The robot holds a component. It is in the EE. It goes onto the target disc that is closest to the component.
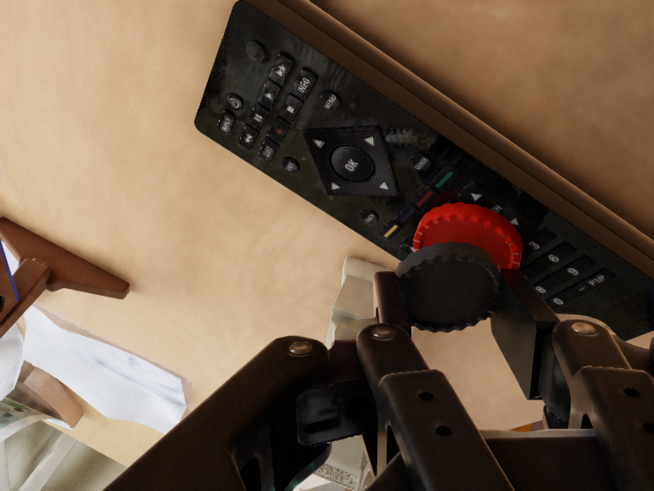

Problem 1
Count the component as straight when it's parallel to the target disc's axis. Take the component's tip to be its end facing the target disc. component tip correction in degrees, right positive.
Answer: 20

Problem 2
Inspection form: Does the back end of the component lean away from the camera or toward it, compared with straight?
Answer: The back end leans 9° toward the camera.

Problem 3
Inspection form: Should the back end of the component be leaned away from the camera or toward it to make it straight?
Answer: The back end should be leaned 9° away from the camera.

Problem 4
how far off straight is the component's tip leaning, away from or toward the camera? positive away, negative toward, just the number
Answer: +9°

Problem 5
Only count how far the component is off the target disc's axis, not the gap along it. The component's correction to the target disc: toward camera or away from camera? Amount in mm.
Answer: Toward camera, 1.4 mm.

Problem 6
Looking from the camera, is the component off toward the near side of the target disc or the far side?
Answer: Far side

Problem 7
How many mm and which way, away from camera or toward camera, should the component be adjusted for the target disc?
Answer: 1.4 mm toward the camera.

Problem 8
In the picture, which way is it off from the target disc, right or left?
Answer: left

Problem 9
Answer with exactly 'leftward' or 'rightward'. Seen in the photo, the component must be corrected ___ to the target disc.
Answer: rightward
